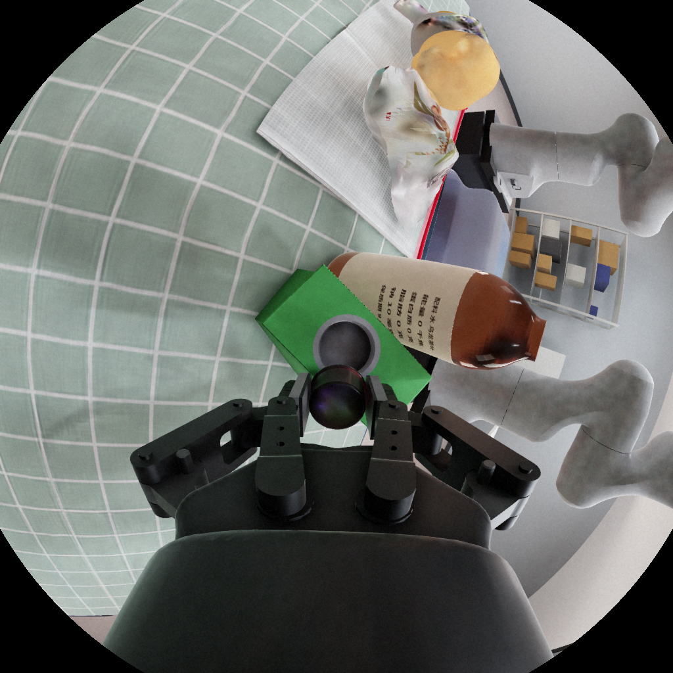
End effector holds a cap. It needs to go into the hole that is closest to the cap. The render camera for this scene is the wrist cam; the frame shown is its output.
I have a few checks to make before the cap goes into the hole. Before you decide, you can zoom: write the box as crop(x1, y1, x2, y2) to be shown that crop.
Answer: crop(220, 240, 460, 480)
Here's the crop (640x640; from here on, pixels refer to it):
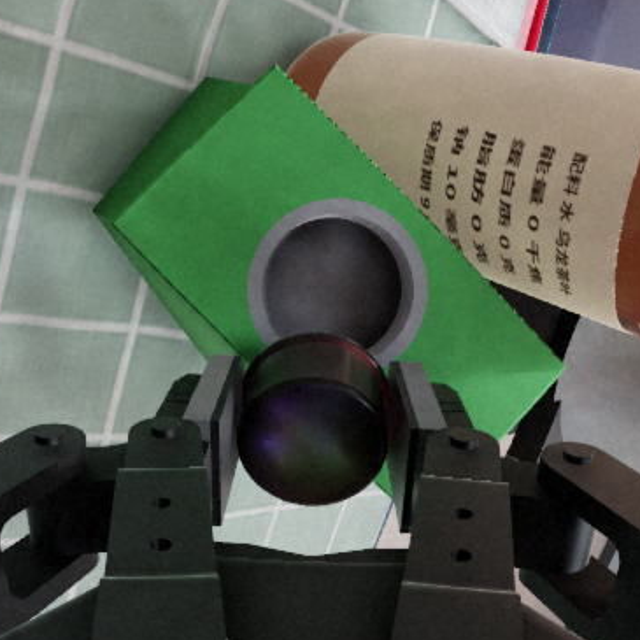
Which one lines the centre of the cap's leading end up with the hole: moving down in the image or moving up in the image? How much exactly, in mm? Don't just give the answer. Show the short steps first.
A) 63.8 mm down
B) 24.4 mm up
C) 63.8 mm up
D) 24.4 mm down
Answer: Leading end at (315, 399), hole at (339, 290)
Gap along the axis ≈ 6.6 mm
Pushed straight in, it lands at (312, 394)
Its miss has a component of 104.5 px down in the image
Scale that way ≈ 4.29 px/mm
Offset = 104.5 / 4.29 = 24.4 mm
So: B
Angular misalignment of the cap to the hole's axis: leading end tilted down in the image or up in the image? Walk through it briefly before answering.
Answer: Leading end at (315, 399)
20 mm back along its center line: (311, 446)
If it were straight, that would be at (326, 417)
The difference has a component of 30.1 px down in the image
At about 4.9 px/mm, that's 30.1 / 4.9 = 6.1 mm
Its tail end leans asin(6.1 / 20) = 18° that way, so its leading end points up in the image
So: Up
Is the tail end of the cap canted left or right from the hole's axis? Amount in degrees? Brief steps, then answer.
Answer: Leading end at (315, 399)
20 mm back along its center line: (311, 446)
If it were straight, that would be at (326, 417)
The difference has a component of 14.1 px left
At about 5.04 px/mm, that's 14.1 / 5.04 = 2.8 mm
Its tail end leans asin(2.8 / 20) = 8° that way, so its leading end points right
So: 8° left
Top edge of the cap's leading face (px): (314, 330)
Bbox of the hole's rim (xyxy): [262, 213, 413, 366]
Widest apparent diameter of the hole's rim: 153 px
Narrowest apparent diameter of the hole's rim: 150 px
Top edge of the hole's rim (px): (339, 213)
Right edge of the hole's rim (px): (413, 289)
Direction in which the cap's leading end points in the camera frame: [0.04, -0.29, 0.96]
